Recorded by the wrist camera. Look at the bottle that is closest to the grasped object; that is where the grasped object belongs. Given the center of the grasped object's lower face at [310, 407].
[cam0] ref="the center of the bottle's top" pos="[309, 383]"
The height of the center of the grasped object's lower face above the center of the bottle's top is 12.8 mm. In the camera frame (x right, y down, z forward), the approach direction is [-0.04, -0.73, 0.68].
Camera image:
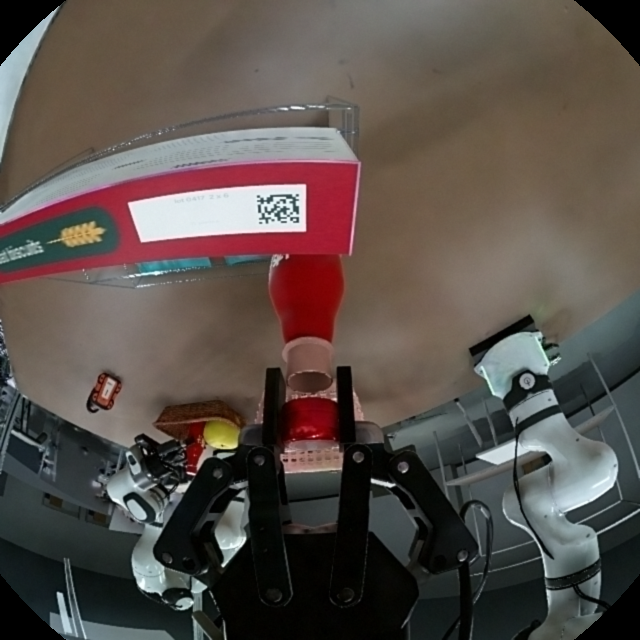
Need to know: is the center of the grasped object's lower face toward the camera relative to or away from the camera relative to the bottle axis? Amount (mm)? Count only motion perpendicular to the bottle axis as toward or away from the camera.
away, 2.2 mm

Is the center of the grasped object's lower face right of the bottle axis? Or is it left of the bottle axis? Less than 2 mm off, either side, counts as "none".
none

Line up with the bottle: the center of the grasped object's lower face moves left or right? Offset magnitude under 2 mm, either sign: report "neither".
neither

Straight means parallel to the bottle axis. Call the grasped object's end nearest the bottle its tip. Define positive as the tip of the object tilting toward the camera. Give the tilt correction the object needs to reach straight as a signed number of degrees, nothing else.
-4

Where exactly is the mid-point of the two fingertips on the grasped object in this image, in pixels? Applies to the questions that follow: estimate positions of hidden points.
[309, 378]

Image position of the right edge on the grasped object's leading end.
[339, 406]

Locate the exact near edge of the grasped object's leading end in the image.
[310, 396]

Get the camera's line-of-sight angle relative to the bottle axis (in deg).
60°

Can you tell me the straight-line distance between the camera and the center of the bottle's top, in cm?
14.3 cm

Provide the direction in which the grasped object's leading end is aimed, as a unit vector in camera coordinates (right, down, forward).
[-0.05, -0.78, 0.62]

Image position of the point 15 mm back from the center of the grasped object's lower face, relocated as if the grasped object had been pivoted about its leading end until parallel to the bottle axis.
[311, 436]

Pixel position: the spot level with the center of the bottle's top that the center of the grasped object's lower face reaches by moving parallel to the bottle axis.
[309, 385]
